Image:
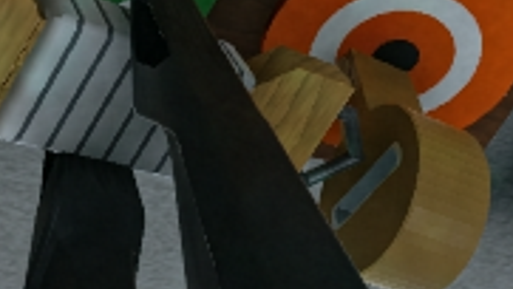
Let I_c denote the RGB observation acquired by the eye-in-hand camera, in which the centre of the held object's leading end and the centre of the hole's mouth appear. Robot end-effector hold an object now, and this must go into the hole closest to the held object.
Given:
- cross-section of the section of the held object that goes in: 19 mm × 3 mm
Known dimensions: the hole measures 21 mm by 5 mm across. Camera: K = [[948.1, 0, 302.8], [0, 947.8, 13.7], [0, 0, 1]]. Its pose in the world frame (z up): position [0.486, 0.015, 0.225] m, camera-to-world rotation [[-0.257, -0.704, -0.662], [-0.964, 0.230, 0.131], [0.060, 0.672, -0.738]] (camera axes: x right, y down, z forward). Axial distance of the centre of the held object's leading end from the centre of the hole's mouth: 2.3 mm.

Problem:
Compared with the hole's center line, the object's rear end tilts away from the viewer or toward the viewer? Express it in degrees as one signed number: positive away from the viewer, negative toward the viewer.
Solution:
-13
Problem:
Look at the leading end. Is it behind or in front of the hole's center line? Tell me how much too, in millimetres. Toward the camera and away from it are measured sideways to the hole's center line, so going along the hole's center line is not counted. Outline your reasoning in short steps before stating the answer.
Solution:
Leading end at [362, 157], hole at [365, 186]
Gap along the axis ≈ 2.3 mm
Pushed straight in, it lands at [371, 161]
Its miss has a component of 2.2 px away from the viewer
Scale that way ≈ 2.59 px/mm
Offset = 2.2 / 2.59 = 0.8 mm
So: 0.8 mm behind
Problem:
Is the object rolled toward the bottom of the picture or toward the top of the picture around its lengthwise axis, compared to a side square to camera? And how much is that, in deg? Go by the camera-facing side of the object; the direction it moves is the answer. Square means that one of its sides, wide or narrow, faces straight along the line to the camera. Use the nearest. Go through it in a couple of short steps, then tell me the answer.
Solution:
Across its leading end, its midline runs from [356, 166] to [368, 149]
Square to the camera, that would run from [359, 168] to [365, 147]
So it's rolled about 26° toward the bottom of the picture
So: 26 degrees down
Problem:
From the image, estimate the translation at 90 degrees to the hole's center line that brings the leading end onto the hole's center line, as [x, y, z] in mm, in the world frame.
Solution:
[-2.1, 2.3, 4.3]
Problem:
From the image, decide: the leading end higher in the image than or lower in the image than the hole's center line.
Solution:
higher
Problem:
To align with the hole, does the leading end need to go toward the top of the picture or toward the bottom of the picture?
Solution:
down
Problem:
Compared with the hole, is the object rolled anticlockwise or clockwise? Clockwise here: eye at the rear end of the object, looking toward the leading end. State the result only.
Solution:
anticlockwise
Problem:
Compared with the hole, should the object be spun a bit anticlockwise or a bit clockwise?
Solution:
clockwise
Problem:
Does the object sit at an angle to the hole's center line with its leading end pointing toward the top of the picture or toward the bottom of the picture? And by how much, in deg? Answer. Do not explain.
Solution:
3 degrees up
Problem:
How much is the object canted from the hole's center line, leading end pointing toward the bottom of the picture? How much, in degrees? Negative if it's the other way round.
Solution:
-3
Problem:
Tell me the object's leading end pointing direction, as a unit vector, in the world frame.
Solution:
[-0.80, -0.57, -0.20]
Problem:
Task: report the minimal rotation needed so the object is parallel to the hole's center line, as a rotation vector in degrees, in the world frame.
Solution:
[-8, 9, 7]
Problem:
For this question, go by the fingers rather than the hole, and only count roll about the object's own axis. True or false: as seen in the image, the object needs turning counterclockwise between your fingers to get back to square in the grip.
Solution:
False
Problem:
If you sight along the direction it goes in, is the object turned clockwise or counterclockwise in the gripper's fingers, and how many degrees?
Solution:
Counterclockwise, 16 degrees
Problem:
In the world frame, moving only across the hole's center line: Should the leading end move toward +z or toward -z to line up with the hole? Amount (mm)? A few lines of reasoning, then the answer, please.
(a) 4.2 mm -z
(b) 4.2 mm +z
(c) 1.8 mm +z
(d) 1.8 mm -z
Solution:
Move toward the bottom of the picture ≈ 5.2 mm, along [-0.48, 0.52, 0.70]
Move away from the viewer ≈ -0.8 mm, along [-0.48, 0.52, -0.71]
z: 5.2 × 0.7 + -0.8 × -0.71 = 4.2 mm
So: b
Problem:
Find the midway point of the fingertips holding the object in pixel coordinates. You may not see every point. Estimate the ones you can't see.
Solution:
[136, 63]
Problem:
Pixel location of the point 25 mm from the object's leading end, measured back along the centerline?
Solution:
[265, 129]
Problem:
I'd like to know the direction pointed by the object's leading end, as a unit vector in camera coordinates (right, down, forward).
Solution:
[0.74, 0.30, 0.60]
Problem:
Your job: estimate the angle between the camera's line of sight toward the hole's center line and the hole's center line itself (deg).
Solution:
59
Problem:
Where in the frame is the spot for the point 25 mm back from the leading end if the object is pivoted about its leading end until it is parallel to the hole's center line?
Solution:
[253, 117]
